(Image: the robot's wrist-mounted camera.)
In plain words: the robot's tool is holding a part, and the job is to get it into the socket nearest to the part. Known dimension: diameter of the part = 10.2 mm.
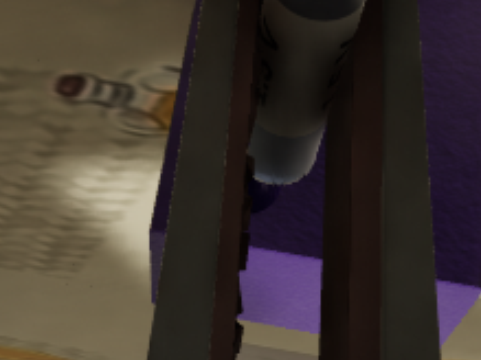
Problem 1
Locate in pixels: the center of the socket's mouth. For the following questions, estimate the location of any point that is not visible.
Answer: (245, 179)
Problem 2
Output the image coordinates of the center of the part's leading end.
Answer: (274, 152)
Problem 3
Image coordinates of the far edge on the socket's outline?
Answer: (251, 145)
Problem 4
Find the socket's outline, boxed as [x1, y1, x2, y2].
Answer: [209, 145, 281, 214]
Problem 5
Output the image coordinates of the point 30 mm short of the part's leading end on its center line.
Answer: (306, 26)
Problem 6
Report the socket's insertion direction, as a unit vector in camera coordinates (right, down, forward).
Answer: [-0.01, 0.53, 0.85]
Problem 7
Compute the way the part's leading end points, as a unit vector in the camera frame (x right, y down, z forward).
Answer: [-0.05, 0.59, 0.81]
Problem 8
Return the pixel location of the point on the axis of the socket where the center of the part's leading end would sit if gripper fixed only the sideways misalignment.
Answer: (258, 94)
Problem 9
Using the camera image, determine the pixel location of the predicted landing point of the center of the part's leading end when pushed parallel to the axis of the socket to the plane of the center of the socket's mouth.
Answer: (259, 231)
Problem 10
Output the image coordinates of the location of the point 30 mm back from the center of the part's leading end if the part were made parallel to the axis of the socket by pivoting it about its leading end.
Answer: (294, 44)
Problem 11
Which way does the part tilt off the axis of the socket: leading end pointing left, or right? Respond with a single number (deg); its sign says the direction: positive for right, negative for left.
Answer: -2
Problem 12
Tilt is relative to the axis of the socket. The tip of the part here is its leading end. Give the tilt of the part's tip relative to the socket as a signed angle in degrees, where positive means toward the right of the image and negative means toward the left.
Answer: -2°
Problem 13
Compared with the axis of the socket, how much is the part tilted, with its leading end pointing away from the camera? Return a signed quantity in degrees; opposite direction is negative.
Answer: -5
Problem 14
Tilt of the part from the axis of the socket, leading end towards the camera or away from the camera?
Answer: towards
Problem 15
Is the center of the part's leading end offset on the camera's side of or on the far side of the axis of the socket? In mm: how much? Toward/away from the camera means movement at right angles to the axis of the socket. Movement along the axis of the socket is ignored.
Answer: camera's side, 7.6 mm
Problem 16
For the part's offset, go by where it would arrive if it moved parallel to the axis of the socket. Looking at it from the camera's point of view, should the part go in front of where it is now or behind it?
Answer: behind
